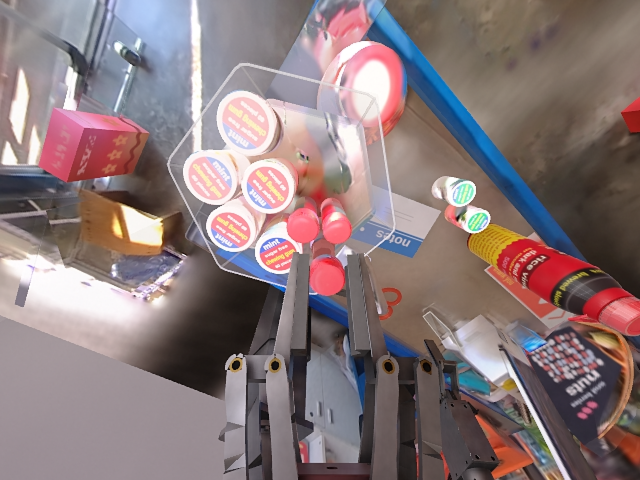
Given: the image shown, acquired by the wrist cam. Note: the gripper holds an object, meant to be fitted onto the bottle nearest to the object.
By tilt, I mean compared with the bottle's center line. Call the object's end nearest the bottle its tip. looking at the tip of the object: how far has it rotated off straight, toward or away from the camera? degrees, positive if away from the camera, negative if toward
+10°
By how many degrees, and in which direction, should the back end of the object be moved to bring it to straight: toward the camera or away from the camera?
10°, away from the camera
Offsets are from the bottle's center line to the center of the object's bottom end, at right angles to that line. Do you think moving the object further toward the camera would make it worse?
Yes
